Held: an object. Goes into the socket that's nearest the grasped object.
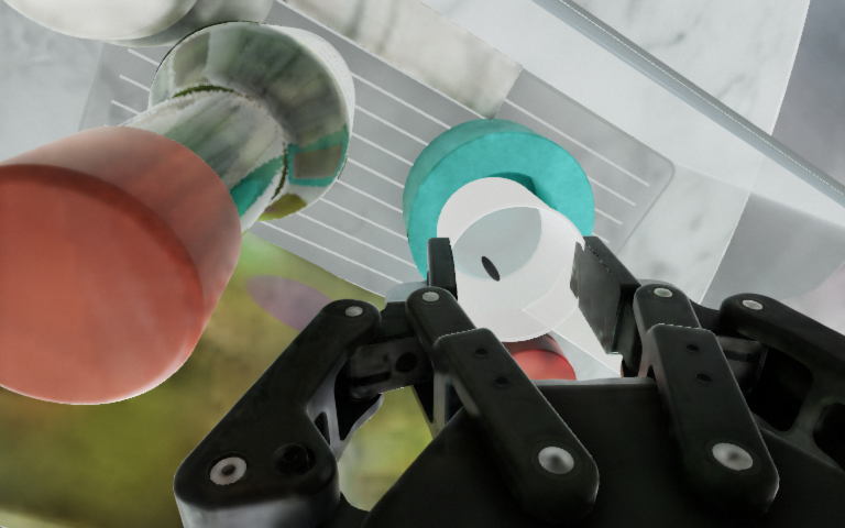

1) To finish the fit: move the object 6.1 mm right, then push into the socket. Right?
Not yet. Swing the object's back end 4° right and 4° down in the image, pivoting on its leading end. Then make that move, and slide it straight in.
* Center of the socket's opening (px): (503,228)
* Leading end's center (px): (490,230)
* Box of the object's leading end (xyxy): [436, 176, 543, 280]
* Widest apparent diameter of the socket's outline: 115 px
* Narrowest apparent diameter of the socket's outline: 103 px
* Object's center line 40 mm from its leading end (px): (509,265)
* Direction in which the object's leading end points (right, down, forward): [-0.03, -0.35, 0.94]
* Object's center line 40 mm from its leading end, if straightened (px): (517,272)
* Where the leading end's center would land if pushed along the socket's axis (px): (488,228)
